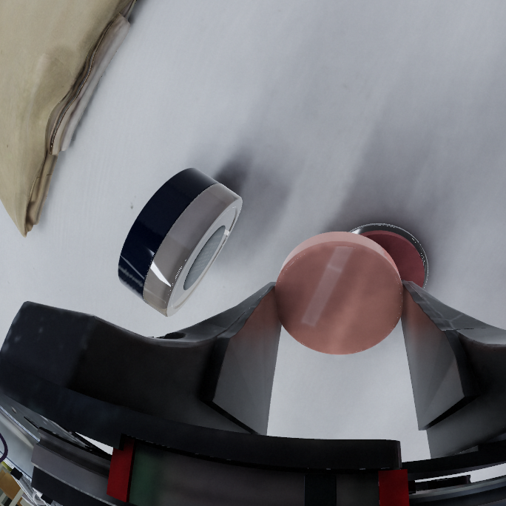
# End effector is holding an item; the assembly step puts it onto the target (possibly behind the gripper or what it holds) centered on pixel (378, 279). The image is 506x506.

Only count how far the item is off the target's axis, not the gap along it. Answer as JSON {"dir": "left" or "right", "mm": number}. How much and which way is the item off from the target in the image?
{"dir": "left", "mm": 19.0}

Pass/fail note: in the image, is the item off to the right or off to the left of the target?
Off to the left

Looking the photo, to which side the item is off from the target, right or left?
Left

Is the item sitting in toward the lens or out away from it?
in

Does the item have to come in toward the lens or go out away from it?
out
